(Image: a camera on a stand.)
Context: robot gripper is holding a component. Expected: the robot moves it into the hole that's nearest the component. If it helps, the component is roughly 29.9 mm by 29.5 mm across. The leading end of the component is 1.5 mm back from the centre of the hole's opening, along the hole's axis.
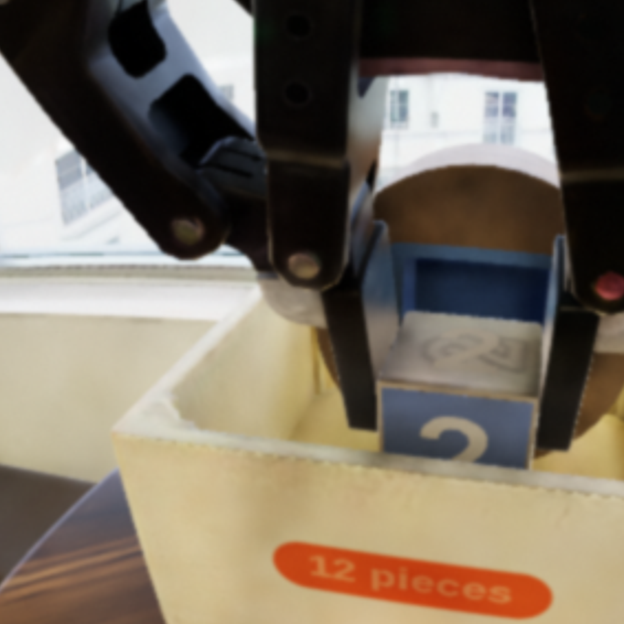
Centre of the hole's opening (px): [474, 330]
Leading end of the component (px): [470, 372]
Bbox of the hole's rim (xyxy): [401, 256, 554, 401]
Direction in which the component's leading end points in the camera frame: [0.22, -0.61, 0.76]
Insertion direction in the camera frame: [0.21, -0.54, 0.81]
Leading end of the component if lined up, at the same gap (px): [473, 333]
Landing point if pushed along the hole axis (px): [471, 369]

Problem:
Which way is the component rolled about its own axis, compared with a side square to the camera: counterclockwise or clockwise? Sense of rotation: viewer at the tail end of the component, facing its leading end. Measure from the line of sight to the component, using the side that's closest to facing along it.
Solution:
Counterclockwise

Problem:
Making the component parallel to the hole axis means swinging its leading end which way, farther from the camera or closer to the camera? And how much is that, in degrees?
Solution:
5° farther

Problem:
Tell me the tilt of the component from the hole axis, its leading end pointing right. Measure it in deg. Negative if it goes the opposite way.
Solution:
0

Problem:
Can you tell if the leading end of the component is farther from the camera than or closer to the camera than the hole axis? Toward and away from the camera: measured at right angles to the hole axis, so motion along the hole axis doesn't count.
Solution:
Farther

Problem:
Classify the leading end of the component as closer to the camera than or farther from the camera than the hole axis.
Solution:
Farther
